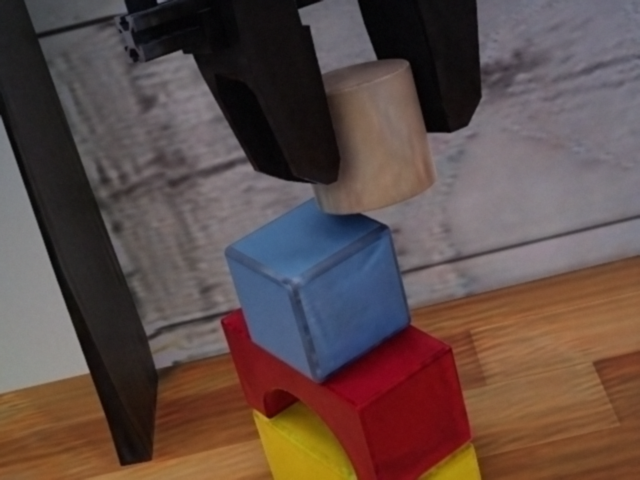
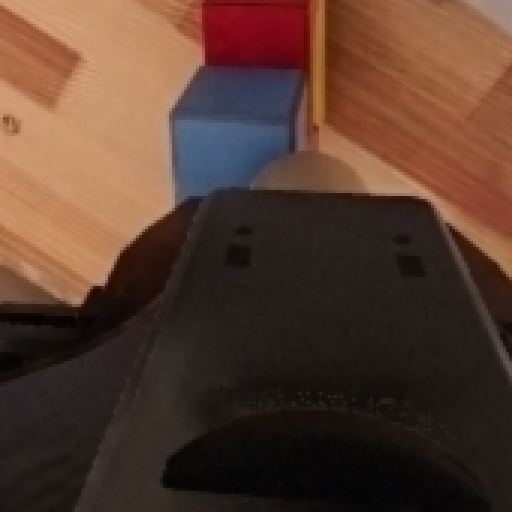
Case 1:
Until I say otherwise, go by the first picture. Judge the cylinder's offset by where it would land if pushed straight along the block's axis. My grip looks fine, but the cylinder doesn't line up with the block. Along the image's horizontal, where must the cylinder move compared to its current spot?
To the left of it.
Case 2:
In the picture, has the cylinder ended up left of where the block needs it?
No
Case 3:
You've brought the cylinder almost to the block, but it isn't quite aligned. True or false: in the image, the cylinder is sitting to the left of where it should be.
False
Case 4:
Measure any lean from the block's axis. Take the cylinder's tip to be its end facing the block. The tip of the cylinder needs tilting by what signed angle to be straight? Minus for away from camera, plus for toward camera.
-13°
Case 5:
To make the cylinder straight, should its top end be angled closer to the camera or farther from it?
It should be angled closer to the camera.
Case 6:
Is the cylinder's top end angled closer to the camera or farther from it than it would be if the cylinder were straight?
It's angled farther from the camera.
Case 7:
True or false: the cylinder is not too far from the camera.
False
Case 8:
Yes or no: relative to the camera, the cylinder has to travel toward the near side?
Yes
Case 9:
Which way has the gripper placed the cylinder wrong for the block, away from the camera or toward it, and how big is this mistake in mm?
Away from the camera, 4 mm.
